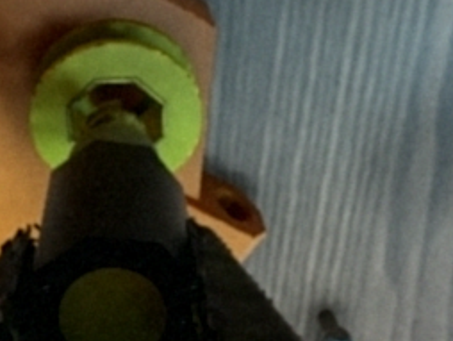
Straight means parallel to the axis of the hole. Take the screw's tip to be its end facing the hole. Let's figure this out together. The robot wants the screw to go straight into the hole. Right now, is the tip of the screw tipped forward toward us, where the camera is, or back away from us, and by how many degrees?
Back away from us, 9 degrees.
